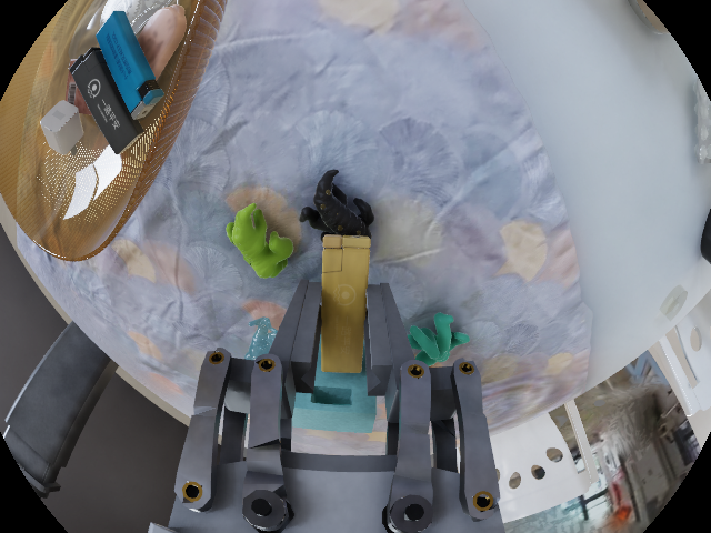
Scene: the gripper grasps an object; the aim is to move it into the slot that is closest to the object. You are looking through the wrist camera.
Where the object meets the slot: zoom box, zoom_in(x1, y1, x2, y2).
zoom_in(210, 230, 480, 500)
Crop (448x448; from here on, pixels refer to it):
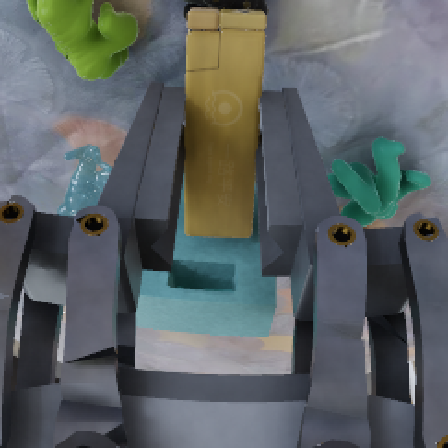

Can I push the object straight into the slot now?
No. Swing the object's rear end 2° to the left and 20° toward the viewer, pivoting on its leading end. Twist it 4° clockwise, as seen from its rear end. Shift the object 5.8 mm to the left and 14.9 mm toward the viewer. Then slide it straight in.

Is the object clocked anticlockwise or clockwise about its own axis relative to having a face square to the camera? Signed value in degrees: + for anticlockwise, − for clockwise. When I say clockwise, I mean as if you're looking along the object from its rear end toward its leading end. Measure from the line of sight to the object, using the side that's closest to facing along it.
1

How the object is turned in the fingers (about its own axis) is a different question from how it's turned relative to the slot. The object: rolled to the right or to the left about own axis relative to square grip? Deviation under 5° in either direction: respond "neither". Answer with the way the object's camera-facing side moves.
neither

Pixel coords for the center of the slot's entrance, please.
(203,275)

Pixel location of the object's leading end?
(218,230)

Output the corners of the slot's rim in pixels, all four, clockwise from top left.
(170,258), (238,263), (237,292), (166,286)

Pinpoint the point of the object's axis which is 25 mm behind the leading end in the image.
(220,171)

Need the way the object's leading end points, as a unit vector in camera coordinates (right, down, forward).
[-0.05, 0.97, 0.23]

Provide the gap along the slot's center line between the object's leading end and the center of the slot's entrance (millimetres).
8.0

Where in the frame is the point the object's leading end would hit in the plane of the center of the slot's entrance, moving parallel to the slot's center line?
(218,242)

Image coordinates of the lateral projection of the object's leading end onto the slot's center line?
(202,264)
